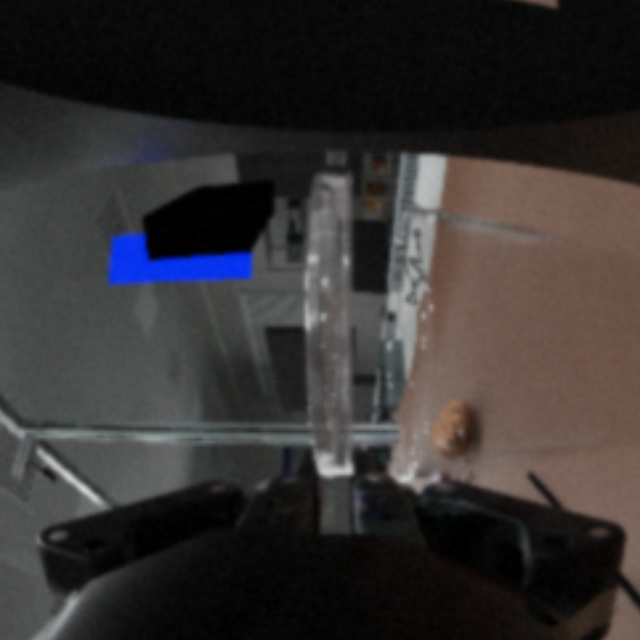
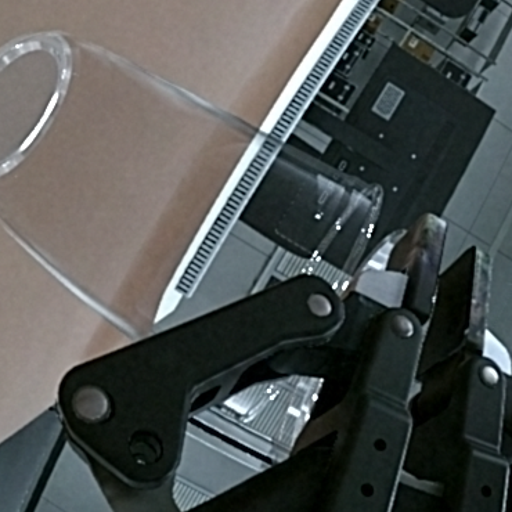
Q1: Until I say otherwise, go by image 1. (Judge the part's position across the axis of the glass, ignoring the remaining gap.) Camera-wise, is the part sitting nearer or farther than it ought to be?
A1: nearer
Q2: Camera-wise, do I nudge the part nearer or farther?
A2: farther
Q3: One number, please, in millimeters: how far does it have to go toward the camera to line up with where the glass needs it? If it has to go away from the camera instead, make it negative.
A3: -7.8 mm
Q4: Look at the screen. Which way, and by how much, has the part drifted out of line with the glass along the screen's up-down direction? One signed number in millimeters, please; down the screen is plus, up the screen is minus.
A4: -6.7 mm
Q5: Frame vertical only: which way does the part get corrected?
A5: Toward the bottom
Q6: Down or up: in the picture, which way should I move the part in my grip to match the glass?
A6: down
